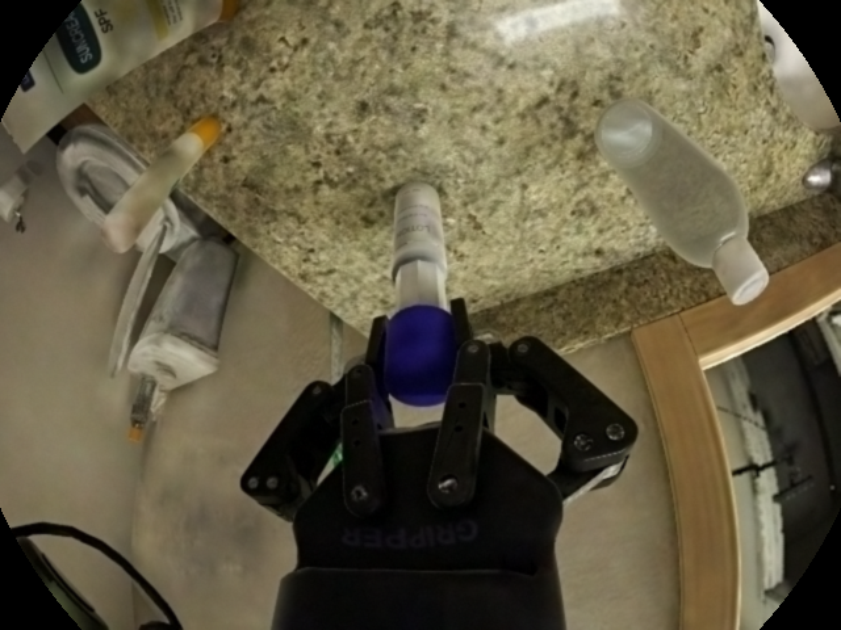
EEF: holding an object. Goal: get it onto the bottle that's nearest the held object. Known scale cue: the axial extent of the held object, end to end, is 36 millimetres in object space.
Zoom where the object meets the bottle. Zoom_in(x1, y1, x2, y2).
zoom_in(290, 230, 520, 460)
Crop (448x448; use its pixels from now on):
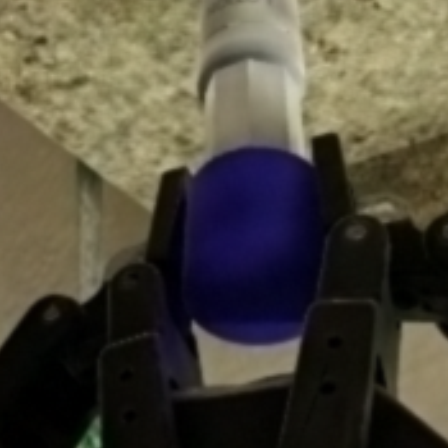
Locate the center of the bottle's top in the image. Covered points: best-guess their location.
(253, 175)
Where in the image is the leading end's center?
(256, 199)
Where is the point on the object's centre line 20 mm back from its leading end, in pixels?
(258, 260)
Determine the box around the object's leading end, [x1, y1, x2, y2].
[187, 147, 326, 244]
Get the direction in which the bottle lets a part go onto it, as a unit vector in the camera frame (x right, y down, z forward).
[-0.03, -0.83, 0.56]
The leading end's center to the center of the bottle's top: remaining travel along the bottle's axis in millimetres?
17 mm
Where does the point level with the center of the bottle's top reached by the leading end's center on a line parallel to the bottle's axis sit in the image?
(254, 145)
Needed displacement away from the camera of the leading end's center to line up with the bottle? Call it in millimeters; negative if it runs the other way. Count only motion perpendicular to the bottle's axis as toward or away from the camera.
15
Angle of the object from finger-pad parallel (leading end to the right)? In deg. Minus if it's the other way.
0.7
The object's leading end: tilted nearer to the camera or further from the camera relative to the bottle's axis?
further
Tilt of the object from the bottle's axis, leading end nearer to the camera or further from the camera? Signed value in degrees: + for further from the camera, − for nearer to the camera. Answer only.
13.1
